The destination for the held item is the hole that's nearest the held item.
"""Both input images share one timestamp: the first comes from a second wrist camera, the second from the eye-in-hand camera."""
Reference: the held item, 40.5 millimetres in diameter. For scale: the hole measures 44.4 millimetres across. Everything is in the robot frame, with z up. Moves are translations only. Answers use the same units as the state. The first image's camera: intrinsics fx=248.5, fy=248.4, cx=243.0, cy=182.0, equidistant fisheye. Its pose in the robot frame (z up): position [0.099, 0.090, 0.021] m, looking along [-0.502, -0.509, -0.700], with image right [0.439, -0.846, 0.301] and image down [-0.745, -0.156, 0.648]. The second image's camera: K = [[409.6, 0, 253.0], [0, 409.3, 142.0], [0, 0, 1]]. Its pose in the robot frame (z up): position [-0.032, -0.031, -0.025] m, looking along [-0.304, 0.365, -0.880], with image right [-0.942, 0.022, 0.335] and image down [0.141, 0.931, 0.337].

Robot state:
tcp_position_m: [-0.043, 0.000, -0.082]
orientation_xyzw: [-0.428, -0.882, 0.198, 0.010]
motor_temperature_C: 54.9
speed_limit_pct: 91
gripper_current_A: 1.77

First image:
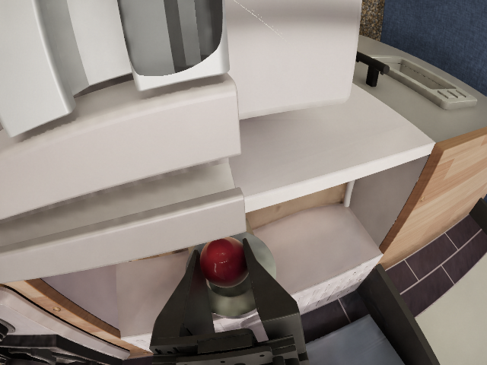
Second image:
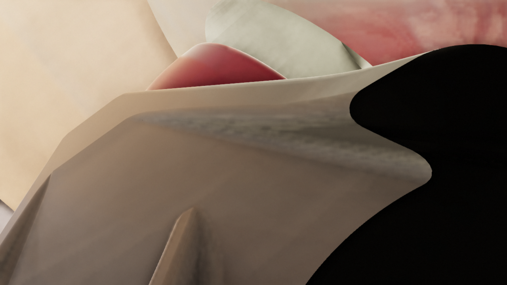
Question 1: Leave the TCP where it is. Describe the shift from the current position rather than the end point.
[0.000, 0.000, 0.000]
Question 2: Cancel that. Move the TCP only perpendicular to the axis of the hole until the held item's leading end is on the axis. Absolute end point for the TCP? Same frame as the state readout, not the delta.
[-0.043, -0.002, -0.076]
